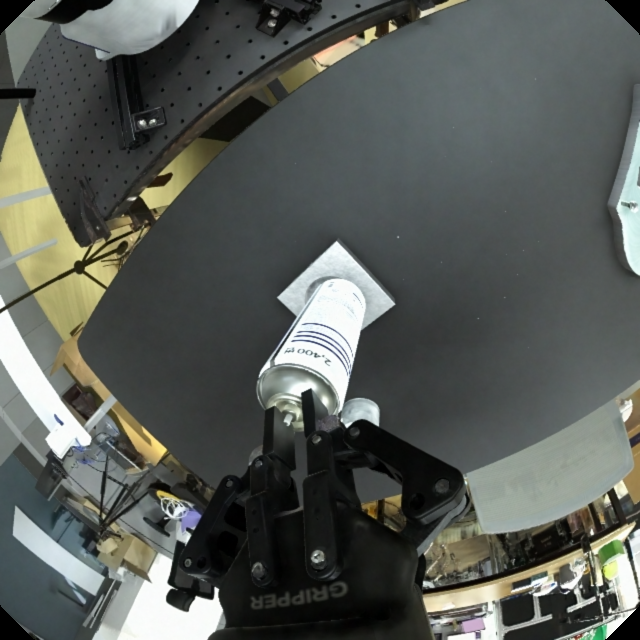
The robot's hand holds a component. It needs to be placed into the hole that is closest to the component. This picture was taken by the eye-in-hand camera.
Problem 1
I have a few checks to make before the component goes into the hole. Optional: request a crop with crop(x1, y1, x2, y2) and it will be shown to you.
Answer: crop(200, 220, 430, 450)
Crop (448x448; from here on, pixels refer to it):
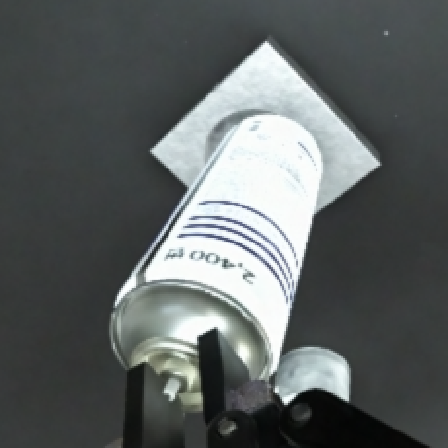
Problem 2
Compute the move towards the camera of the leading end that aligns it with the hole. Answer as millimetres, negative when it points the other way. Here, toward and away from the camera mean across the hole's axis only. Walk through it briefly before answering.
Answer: Leading end at [271, 161], hole at [255, 159]
Gap along the axis ≈ 11.4 mm
Pushed straight in, it lands at [273, 153]
Its miss has a component of 10.9 px closer to the camera
Scale that way ≈ 1.51 px/mm
Offset = 10.9 / 1.51 = 7.2 mm
=> -7.2
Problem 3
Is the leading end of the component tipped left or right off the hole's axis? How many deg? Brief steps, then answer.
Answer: Leading end at [271, 161]
50 mm back along its center line: [254, 198]
If it were straight, that would be at [260, 201]
The difference has a component of 6.2 px left
At about 1.98 px/mm, that's 6.2 / 1.98 = 3.1 mm
Its tail end leans asin(3.1 / 50) = 4° that way, so its leading end points right
=> 4 deg right
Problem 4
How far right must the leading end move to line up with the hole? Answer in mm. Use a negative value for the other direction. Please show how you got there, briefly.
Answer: Leading end at [271, 161], hole at [255, 159]
Gap along the axis ≈ 11.4 mm
Pushed straight in, it lands at [273, 153]
Its miss has a component of 15.2 px right
Scale that way ≈ 1.66 px/mm
Offset = 15.2 / 1.66 = 9.2 mm
=> -9.2
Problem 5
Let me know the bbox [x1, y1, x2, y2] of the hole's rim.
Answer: [203, 109, 308, 206]
